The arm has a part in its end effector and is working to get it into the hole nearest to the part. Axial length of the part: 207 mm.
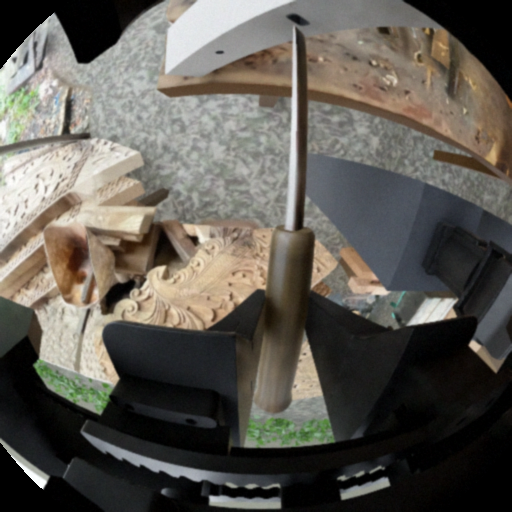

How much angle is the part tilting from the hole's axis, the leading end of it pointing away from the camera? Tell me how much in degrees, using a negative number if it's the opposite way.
9

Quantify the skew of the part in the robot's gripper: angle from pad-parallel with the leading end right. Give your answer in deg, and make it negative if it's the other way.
1
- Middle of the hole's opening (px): (298, 19)
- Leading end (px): (299, 30)
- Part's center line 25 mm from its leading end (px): (300, 74)
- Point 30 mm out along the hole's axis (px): (299, 73)
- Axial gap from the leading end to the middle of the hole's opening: 7.5 mm
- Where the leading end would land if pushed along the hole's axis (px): (298, 18)
